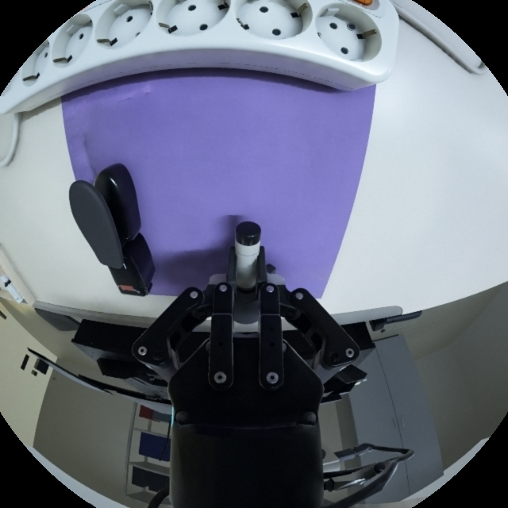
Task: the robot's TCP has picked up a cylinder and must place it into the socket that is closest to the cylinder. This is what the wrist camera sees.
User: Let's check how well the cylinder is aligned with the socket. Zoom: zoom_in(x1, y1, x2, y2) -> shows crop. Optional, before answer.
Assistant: zoom_in(200, 220, 310, 330)
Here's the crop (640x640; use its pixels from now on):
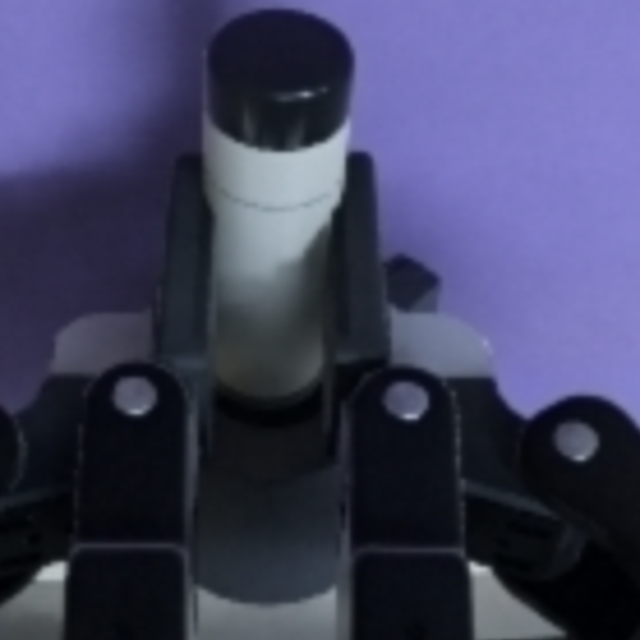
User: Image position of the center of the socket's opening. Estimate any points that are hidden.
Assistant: (269, 378)
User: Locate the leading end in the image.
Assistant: (265, 363)
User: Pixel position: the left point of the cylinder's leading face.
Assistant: (205, 360)
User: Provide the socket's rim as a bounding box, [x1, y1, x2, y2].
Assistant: [204, 332, 335, 428]
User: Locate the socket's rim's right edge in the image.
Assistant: (335, 380)
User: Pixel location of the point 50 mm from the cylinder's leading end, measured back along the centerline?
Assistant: (277, 111)
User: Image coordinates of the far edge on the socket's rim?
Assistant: (271, 332)
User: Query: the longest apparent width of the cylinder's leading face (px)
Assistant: 119 px
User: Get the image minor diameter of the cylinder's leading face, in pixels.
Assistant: 93 px
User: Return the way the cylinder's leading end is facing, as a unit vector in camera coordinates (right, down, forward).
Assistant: [-0.06, 0.72, 0.69]
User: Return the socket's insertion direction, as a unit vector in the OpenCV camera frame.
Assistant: [-0.05, 0.78, 0.63]
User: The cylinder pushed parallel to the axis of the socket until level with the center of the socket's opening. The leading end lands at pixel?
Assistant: (265, 367)
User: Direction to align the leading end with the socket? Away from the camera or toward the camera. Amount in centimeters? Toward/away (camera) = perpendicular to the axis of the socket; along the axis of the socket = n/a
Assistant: Toward, 0.2 cm
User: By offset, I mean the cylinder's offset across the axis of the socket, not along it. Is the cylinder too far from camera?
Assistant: Yes
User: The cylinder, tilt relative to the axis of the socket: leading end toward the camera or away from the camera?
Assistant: Away
